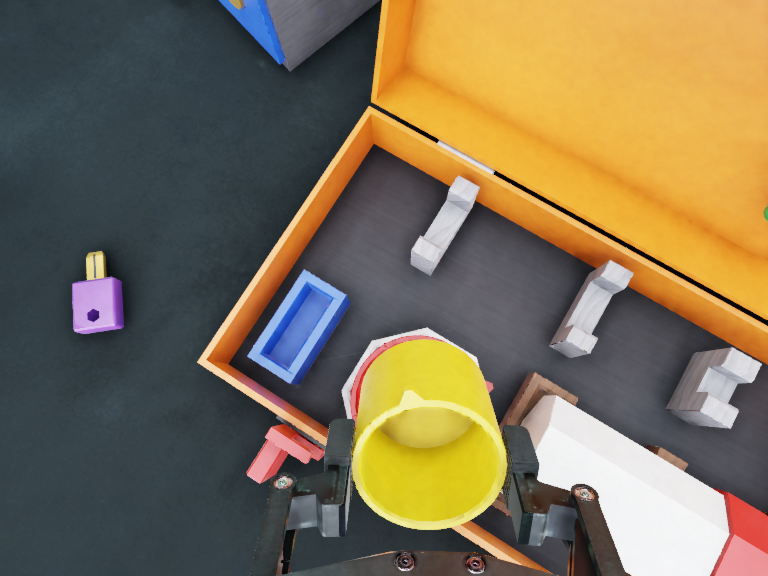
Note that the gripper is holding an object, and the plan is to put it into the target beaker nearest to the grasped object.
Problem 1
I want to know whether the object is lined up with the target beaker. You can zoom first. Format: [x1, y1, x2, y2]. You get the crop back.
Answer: [300, 250, 580, 530]
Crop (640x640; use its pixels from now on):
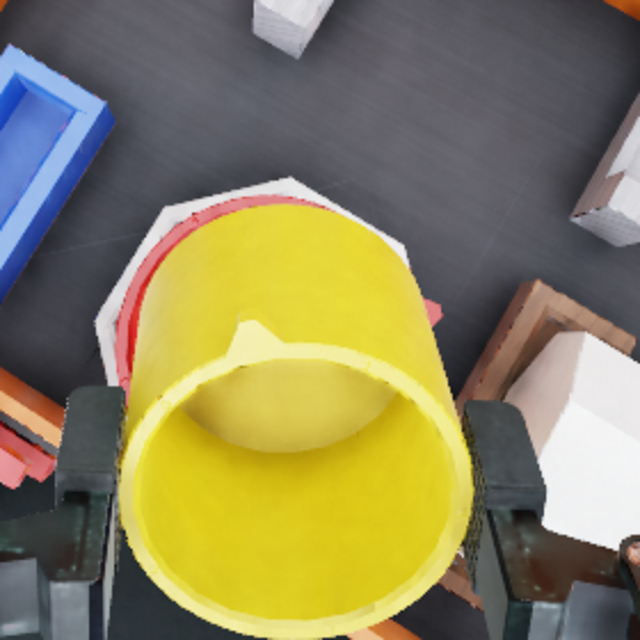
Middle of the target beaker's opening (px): (269, 348)
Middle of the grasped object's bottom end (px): (282, 334)
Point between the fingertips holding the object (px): (292, 461)
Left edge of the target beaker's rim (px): (128, 348)
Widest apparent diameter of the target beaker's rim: 287 px
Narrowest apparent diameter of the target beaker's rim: 275 px
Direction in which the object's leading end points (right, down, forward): [0.03, -0.33, 0.94]
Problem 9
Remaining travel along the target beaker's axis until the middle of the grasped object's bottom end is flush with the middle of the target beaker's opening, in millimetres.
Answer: Unclear when looking along the axis: roughly 0 to 23 mm. A look from the side would settle it.
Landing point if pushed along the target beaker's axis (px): (277, 334)
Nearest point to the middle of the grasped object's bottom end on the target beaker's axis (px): (272, 350)
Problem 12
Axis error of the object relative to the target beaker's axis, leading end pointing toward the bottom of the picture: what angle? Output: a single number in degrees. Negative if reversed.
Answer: -31
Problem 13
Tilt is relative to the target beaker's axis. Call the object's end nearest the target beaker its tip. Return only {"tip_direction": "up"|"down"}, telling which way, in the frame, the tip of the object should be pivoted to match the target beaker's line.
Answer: {"tip_direction": "down"}
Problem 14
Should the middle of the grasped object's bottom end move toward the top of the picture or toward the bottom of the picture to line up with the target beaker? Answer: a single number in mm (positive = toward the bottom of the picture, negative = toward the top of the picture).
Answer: 2.6
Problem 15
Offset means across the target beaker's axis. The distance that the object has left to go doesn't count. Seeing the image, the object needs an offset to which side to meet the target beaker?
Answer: The left
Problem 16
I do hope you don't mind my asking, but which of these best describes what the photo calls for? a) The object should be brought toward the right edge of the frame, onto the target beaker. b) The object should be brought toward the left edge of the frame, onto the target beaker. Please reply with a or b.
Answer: b
